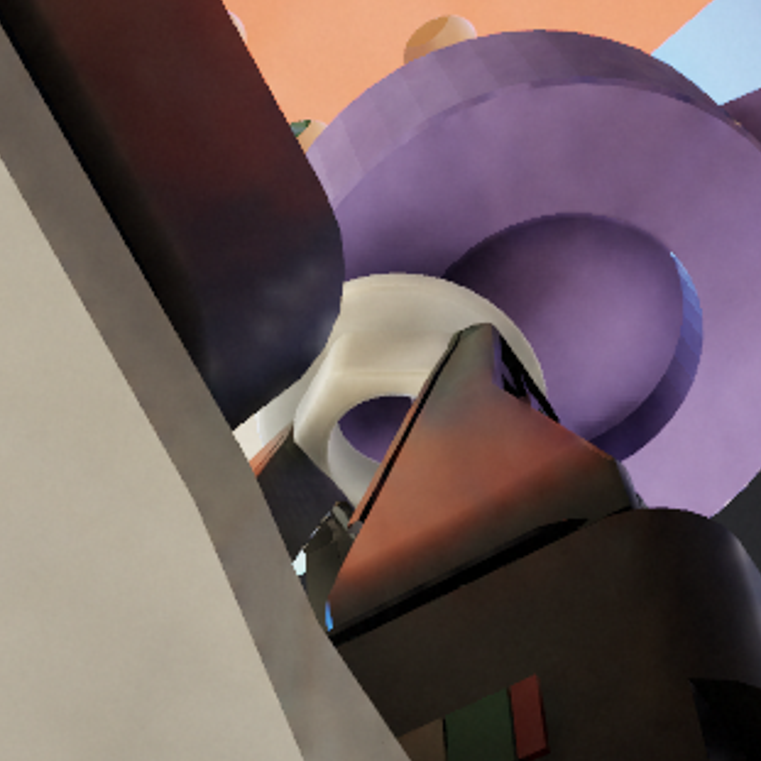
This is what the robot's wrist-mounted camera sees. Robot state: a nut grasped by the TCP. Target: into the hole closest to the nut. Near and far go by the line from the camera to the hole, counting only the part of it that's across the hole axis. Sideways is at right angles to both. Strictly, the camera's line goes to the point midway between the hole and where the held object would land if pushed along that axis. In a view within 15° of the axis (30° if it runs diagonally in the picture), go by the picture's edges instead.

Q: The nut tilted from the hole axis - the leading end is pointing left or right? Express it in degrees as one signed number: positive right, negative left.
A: +11
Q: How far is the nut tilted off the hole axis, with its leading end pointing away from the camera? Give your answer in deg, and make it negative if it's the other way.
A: +6
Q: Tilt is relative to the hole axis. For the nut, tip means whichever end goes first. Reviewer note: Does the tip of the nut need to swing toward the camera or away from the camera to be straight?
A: The tip needs to swing 6° toward the camera.
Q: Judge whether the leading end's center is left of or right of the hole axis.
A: Left
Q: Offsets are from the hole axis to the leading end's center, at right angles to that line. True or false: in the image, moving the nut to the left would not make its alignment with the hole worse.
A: False
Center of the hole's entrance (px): (556, 355)
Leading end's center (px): (401, 404)
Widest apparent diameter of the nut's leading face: 290 px
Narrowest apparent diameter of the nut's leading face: 256 px
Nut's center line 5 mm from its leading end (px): (399, 425)
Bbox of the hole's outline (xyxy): [406, 213, 702, 484]
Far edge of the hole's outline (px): (604, 471)
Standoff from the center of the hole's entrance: 6.8 mm
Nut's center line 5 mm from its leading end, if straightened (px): (409, 426)
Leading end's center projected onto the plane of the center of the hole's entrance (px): (392, 377)
